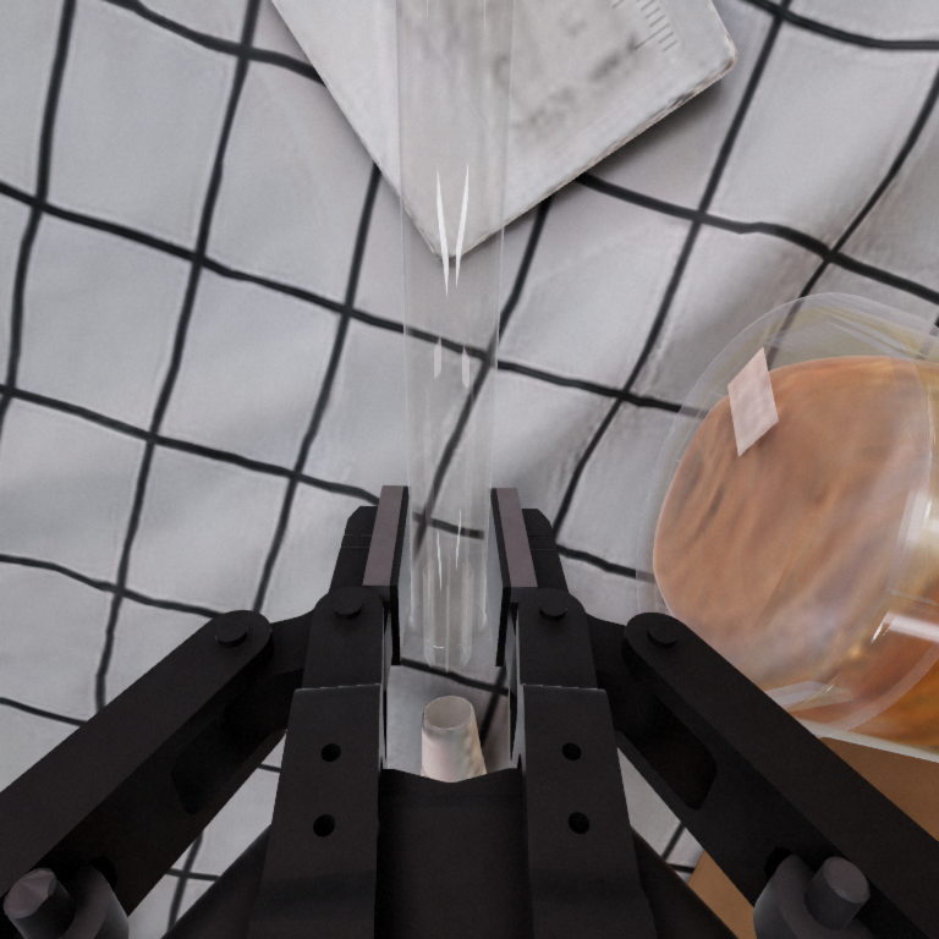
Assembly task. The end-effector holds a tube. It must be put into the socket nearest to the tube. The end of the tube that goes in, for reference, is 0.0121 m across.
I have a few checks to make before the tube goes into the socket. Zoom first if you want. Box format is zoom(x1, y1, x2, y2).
zoom(320, 470, 610, 760)
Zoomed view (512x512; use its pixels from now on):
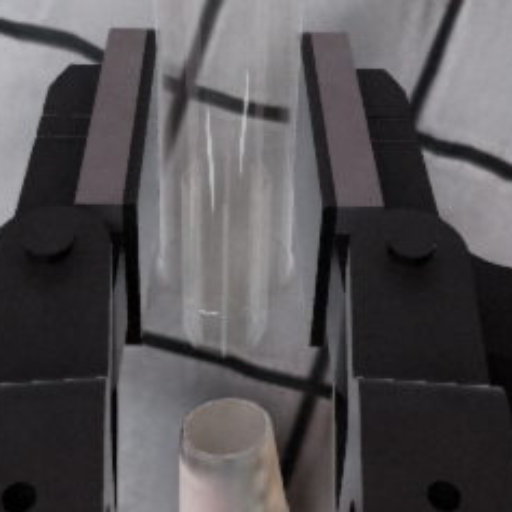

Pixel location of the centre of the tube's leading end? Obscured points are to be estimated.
(224, 326)

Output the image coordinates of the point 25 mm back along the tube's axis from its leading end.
(226, 201)

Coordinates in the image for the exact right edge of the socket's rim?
(267, 421)

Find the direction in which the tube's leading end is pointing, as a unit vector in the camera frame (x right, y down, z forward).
[-0.03, 0.88, 0.48]

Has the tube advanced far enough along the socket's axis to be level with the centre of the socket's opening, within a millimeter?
No

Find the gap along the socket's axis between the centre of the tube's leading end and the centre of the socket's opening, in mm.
18

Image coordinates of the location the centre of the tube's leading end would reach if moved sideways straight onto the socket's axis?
(216, 327)

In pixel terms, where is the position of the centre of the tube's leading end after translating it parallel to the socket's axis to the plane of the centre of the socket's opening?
(233, 425)

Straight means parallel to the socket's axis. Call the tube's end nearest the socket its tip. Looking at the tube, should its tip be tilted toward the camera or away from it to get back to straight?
toward

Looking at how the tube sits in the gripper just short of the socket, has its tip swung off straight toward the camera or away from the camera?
Its tip has swung 13.1° away from the camera.

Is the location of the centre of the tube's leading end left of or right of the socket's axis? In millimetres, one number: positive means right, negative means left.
1

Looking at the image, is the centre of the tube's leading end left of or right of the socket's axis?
Right

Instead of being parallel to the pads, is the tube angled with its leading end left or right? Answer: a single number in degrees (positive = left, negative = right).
-0.7

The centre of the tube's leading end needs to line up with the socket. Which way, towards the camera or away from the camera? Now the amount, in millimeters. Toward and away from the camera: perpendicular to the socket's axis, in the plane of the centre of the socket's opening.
0 mm
